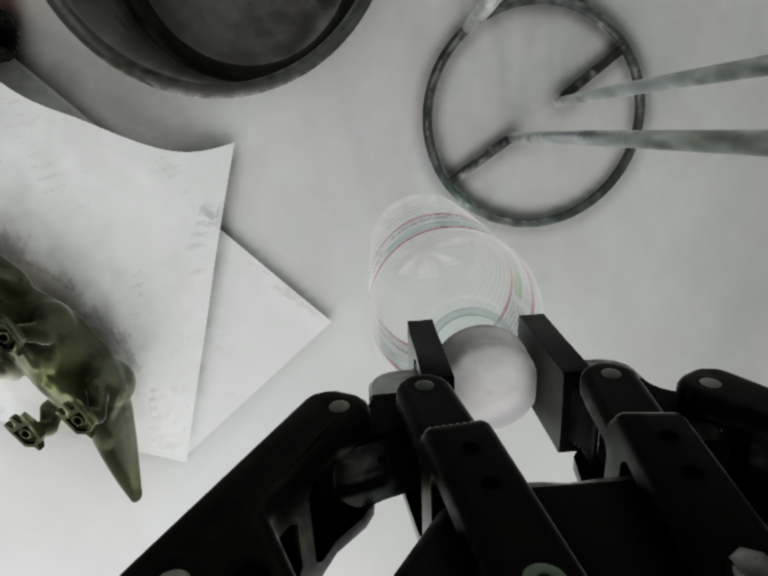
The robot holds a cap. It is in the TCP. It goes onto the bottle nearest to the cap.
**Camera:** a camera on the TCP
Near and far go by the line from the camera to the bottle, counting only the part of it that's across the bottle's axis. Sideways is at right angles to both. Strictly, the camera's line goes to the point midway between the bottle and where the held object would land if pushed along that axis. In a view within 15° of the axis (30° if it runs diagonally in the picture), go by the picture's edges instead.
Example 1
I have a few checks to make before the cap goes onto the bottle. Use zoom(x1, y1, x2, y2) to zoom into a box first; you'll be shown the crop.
zoom(390, 270, 560, 440)
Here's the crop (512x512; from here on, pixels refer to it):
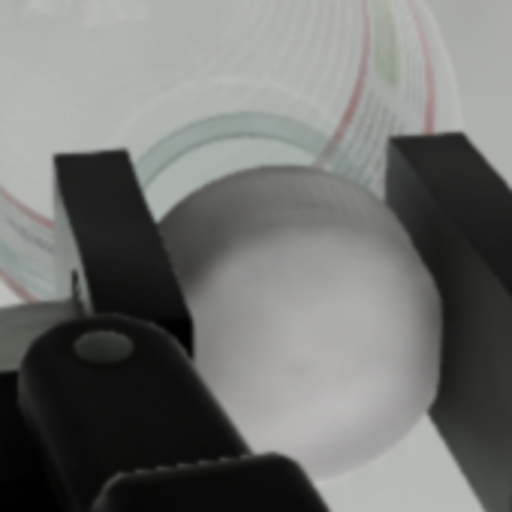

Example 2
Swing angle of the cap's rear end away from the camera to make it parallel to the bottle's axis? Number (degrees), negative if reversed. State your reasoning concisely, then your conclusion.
If it were straight, the cap would be seen about 25° from end-on
It's seen about 31° from end-on
Its rear end leans 31 - 25 = 6° away from the camera, so its leading end points towards the camera
Final answer: -6
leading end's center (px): (272, 301)
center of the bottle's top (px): (244, 251)
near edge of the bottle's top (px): (187, 128)
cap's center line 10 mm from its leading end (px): (296, 355)
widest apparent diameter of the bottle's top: 287 px
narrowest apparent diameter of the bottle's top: 259 px
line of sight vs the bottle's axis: 24 deg
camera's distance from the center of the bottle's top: 17.8 cm
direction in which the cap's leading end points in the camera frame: [-0.06, -0.34, 0.94]
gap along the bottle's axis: 12.9 mm
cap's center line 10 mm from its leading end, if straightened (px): (293, 346)
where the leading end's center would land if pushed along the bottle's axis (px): (248, 250)
